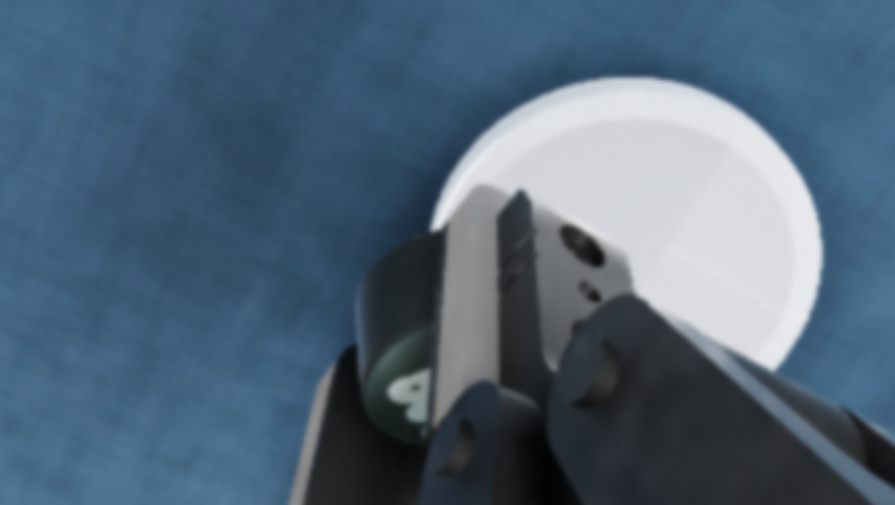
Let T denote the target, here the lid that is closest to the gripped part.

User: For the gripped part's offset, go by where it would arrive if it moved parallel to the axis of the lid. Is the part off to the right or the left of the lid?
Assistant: It's off to the left.
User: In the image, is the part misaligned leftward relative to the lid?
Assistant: Yes
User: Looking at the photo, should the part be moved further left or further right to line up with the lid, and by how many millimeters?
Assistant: Further right, 25 mm
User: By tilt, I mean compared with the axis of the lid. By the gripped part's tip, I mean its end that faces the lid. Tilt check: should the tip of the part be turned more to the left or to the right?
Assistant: right
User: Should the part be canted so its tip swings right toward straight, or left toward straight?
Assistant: Right
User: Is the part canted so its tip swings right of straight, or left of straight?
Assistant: Left
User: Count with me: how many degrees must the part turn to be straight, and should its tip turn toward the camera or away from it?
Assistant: 18 degrees, away from the camera.
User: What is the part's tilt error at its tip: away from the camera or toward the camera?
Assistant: The tip is off by 18° toward the camera.
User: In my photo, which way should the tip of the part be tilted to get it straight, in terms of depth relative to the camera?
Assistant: Away from the camera
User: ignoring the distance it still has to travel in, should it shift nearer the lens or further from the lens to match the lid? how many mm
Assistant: further from the lens, 4 mm
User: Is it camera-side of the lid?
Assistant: Yes.
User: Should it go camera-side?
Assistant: No.
